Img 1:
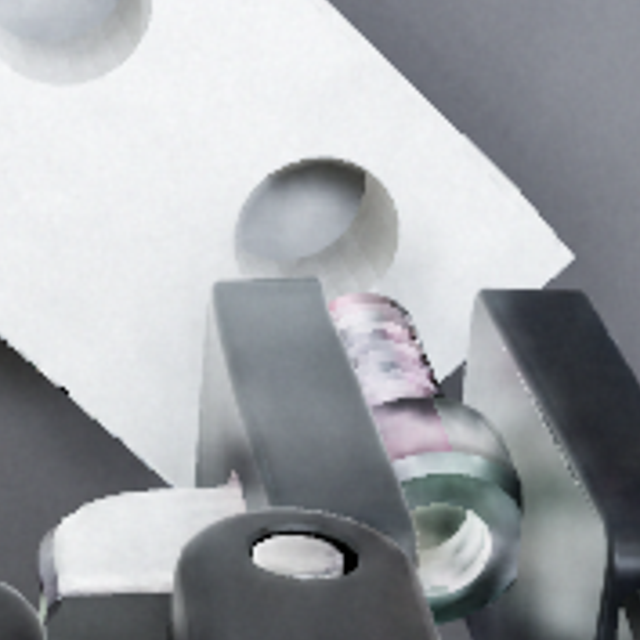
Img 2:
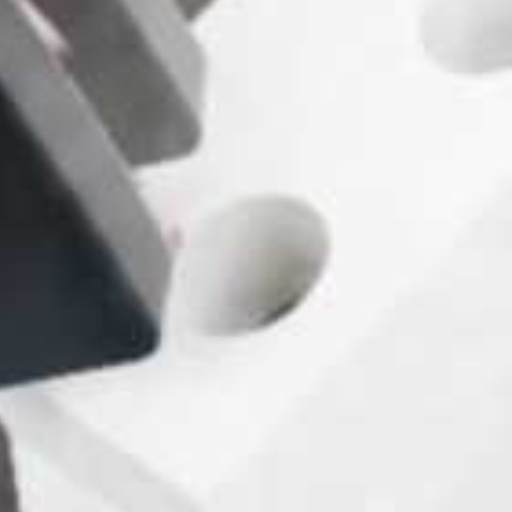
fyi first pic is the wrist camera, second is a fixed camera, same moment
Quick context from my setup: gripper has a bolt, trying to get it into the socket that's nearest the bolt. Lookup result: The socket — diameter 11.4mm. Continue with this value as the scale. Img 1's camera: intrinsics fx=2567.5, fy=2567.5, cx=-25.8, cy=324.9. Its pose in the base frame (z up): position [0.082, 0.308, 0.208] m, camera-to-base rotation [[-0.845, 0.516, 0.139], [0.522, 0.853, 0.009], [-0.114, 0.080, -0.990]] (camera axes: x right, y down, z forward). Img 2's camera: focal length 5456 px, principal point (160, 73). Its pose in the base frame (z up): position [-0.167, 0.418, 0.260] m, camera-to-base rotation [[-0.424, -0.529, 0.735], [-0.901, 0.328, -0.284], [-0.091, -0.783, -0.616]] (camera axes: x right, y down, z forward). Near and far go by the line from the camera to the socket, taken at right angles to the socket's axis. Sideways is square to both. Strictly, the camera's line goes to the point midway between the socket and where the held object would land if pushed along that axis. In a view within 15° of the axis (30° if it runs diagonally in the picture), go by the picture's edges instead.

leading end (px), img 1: (357, 343)
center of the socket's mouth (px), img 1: (316, 236)
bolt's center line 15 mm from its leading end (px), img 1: (403, 469)
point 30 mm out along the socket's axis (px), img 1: (421, 416)
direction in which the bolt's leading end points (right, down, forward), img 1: [-0.06, -0.52, 0.85]
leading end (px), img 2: (130, 257)
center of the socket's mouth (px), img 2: (247, 265)
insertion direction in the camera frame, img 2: [0.40, 0.62, 0.68]
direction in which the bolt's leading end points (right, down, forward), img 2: [0.54, 0.59, 0.61]
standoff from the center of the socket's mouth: 5.4 mm
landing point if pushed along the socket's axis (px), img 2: (164, 306)
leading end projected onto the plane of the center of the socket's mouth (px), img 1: (340, 313)
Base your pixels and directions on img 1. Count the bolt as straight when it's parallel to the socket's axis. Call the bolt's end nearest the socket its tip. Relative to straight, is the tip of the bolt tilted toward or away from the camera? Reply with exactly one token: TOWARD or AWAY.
TOWARD
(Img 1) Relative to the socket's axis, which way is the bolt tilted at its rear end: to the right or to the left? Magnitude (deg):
left, 5.2°
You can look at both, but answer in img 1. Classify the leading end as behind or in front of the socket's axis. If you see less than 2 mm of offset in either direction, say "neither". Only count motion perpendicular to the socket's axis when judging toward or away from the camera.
behind
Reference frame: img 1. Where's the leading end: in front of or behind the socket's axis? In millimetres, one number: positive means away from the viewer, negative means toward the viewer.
5.9
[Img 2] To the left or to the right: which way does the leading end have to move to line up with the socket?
right
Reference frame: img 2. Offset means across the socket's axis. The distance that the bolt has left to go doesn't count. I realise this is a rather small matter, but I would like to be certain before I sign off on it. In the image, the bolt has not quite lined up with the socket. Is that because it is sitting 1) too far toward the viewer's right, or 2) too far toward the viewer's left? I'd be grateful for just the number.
2
